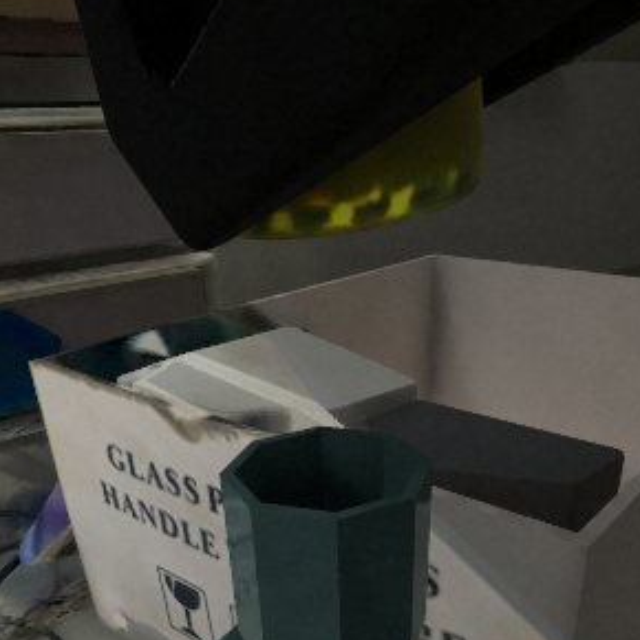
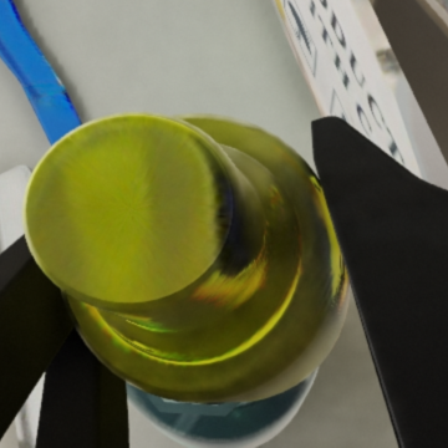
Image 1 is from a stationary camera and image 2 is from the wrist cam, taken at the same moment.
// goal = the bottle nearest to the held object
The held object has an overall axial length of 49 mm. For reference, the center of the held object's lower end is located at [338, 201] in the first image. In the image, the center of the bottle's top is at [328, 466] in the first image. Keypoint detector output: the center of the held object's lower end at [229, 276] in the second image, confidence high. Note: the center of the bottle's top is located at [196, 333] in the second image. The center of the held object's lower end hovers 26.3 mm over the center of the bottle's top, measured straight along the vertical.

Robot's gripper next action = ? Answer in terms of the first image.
Tilt the held object's tail end 7° right and 5° away from the camera, pivoting on its leading end. Shift the held object 0.2 cm left and 0.7 cm towards the camera. Then push it straight on.
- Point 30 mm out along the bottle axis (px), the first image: [317, 167]
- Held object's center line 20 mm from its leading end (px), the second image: [198, 256]
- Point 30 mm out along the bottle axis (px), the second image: [184, 316]
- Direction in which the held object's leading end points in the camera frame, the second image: [0.24, 0.27, 0.93]
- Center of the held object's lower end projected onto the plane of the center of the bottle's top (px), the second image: [232, 298]
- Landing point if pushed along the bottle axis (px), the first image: [344, 441]
